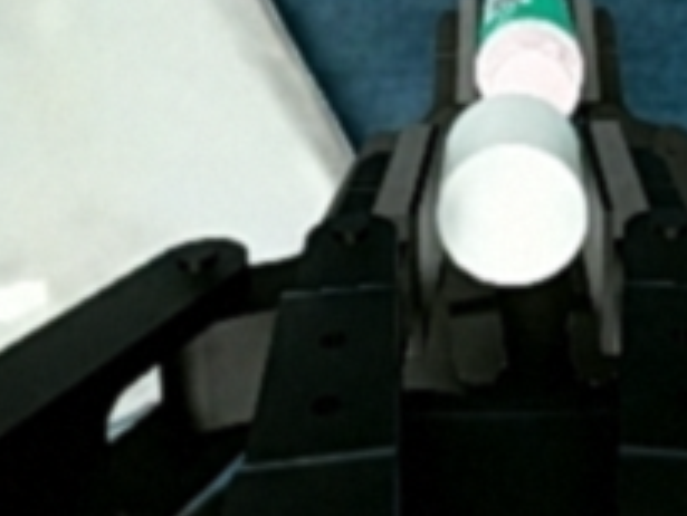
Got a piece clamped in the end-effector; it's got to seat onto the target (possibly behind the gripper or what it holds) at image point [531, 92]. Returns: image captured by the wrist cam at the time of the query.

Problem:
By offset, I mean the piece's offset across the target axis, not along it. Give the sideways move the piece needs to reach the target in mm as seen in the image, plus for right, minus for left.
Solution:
+4.8 mm
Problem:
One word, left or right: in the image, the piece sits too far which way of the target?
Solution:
left
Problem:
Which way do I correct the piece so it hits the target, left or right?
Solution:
right
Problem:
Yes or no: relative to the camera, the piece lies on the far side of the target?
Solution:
Yes
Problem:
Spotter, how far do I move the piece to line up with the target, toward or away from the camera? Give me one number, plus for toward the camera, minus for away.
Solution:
+4.2 mm
